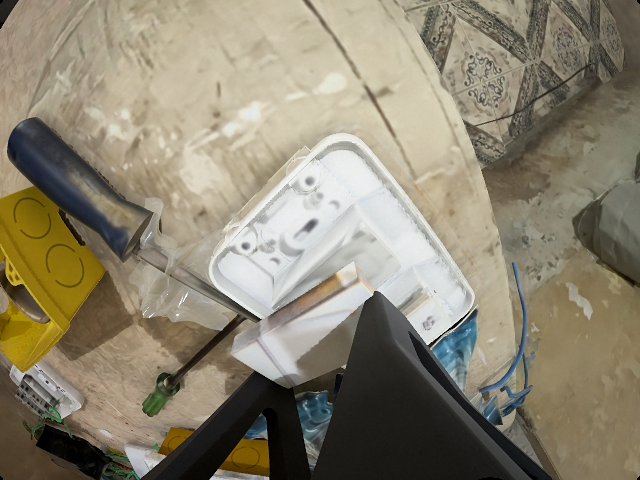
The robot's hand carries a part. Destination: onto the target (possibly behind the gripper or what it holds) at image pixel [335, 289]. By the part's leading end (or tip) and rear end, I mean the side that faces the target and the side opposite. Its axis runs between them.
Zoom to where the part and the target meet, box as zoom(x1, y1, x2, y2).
zoom(150, 160, 450, 460)
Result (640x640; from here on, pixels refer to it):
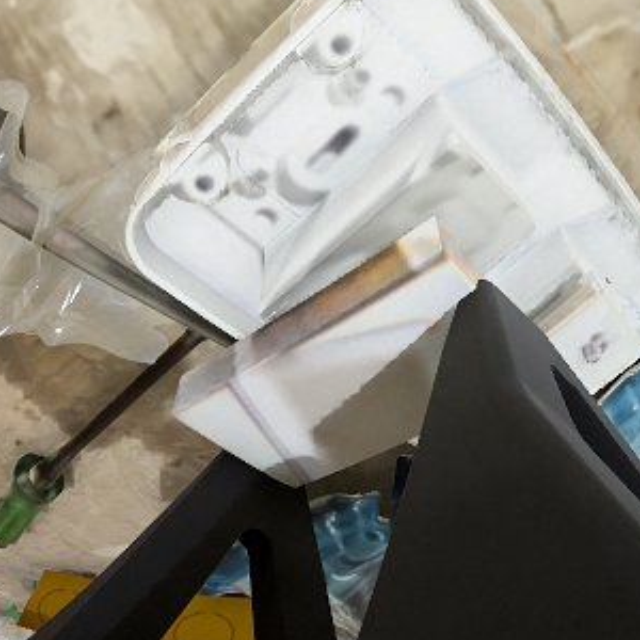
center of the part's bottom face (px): [354, 366]
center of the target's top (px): [396, 275]
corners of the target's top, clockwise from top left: [252, 317], [458, 139], [540, 228], [345, 380]
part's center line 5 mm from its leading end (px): [354, 391]
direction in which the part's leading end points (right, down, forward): [-0.01, -0.44, 0.90]
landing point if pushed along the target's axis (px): [343, 290]
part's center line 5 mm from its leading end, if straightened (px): [357, 391]

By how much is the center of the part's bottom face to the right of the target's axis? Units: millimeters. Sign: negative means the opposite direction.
-9.1

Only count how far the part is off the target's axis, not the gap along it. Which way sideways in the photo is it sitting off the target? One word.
left

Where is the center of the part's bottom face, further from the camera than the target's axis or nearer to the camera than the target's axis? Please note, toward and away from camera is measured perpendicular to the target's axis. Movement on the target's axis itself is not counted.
further

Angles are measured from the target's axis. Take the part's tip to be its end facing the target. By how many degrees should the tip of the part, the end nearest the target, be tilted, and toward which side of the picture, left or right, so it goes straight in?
6° to the left

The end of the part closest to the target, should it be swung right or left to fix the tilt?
It should be swung left.

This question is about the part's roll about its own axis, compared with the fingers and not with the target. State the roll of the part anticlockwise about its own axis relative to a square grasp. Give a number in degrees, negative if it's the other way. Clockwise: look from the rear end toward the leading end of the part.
-6

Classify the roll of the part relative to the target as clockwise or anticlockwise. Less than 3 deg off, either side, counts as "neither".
clockwise

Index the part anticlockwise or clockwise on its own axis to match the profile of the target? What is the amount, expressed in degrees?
anticlockwise, 6 deg
